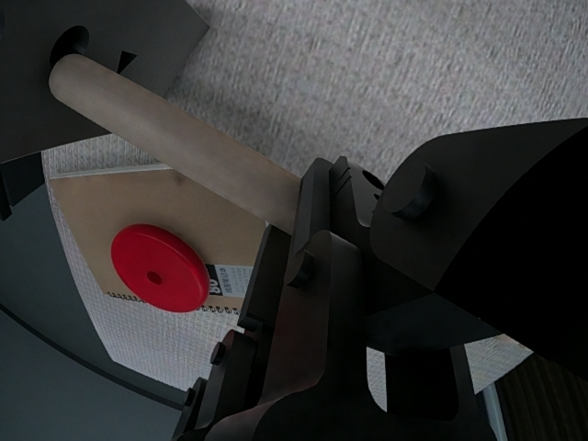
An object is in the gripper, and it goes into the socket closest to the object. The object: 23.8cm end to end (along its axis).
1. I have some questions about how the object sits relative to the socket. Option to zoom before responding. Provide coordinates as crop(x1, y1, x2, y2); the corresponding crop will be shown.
crop(0, 0, 210, 210)
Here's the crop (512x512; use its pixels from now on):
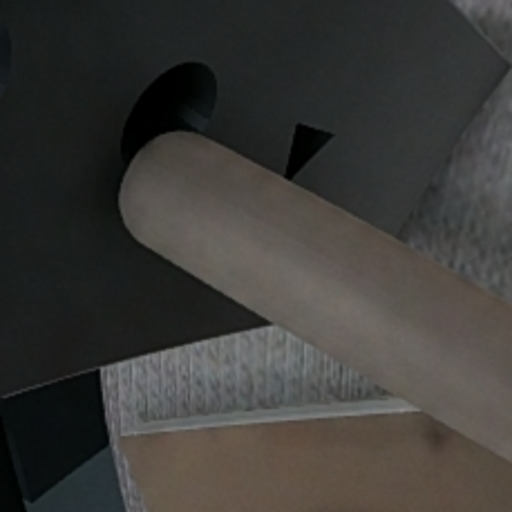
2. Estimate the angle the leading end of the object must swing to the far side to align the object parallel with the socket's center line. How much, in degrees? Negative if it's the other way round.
-1
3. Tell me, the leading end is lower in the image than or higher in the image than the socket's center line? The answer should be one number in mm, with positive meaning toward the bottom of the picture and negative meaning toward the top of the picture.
7.2
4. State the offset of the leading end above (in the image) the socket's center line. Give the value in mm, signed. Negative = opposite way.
-7.2
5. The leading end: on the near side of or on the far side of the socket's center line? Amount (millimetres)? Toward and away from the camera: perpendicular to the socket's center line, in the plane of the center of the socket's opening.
Far side, 1.2 mm
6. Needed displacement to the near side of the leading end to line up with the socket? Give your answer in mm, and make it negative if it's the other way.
1.2
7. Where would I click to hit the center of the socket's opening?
x=170, y=120
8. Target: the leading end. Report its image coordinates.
x=148, y=176
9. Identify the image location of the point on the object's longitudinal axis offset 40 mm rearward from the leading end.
x=384, y=301
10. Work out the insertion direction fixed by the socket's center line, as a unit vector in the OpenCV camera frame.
[-0.80, -0.55, -0.24]
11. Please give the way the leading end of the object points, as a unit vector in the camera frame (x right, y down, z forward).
[-0.85, -0.47, -0.22]
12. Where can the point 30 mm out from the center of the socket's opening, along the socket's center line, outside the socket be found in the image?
x=326, y=226
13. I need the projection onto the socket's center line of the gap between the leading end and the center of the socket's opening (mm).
1.6 mm
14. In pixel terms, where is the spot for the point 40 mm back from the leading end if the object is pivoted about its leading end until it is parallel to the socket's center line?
x=367, y=333
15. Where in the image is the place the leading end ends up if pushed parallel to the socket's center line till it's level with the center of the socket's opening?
x=141, y=171
